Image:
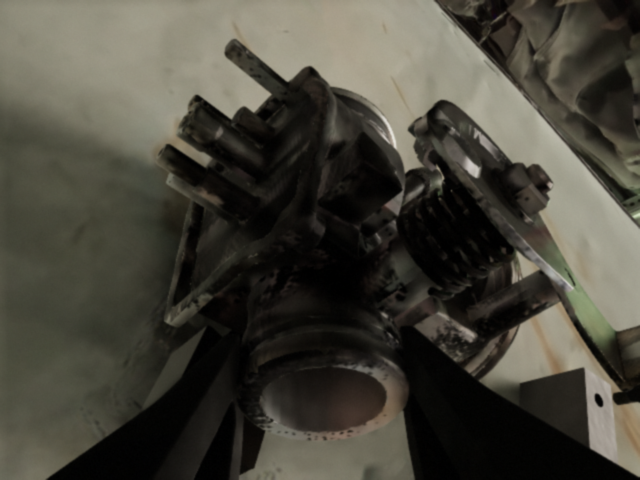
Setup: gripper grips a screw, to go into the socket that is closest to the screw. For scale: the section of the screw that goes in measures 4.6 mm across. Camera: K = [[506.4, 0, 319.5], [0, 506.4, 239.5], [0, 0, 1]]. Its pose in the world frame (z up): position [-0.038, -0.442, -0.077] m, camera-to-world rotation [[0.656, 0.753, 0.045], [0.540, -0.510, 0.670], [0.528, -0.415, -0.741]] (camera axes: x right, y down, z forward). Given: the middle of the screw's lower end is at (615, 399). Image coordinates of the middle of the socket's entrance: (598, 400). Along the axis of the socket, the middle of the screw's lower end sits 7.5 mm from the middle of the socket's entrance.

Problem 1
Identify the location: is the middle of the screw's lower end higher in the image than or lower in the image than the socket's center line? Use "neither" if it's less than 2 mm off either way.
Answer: neither
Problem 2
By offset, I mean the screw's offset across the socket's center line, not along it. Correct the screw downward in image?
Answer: No
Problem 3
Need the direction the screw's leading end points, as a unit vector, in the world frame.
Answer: [0.00, 0.04, -1.00]
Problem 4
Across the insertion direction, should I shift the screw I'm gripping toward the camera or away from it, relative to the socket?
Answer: I should shift it away from the camera.
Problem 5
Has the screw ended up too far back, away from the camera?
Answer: No
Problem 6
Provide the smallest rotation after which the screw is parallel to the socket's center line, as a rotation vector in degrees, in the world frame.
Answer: [-2, 0, 0]
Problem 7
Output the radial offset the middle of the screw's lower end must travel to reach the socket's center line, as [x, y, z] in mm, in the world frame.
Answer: [0.5, 1.7, 0.0]
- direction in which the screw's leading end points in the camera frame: [-0.50, 0.39, 0.77]
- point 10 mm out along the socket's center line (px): (623, 395)
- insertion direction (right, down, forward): [-0.53, 0.41, 0.74]
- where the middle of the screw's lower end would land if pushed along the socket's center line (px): (597, 402)
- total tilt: 2.4 deg
